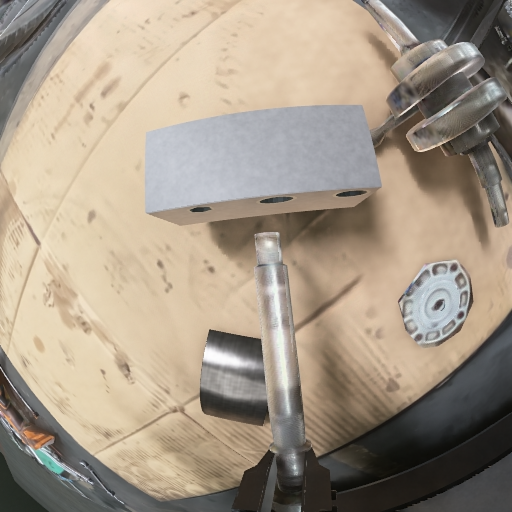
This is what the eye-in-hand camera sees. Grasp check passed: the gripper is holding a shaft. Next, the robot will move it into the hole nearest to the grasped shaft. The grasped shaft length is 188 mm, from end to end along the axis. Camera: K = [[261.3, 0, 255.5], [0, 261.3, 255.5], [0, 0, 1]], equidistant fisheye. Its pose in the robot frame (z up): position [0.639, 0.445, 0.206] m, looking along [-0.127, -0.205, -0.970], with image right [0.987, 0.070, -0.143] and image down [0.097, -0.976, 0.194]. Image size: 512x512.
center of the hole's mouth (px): [276, 200]
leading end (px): [266, 233]
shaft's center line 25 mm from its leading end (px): [272, 284]
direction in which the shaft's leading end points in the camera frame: [-0.10, -0.99, 0.09]
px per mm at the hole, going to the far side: 0.5
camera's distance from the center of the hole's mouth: 13.3 cm
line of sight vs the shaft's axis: 80°
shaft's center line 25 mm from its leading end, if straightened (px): [272, 283]
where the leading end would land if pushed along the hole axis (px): [263, 200]
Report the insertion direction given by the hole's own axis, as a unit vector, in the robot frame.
[-0.20, 0.96, -0.20]
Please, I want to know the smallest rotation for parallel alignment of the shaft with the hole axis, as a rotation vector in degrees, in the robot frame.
[4, 1, -1]
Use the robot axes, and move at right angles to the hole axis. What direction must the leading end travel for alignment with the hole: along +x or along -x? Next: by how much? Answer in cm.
+x, 0.64 cm
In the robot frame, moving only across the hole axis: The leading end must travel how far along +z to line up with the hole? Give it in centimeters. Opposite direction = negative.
-0.23
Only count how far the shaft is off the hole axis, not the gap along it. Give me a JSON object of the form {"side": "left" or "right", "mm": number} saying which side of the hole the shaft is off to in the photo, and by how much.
{"side": "left", "mm": 6.6}
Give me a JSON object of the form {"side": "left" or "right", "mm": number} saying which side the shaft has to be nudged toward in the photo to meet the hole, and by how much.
{"side": "right", "mm": 6.6}
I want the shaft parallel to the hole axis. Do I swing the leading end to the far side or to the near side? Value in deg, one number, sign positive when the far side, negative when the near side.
-4
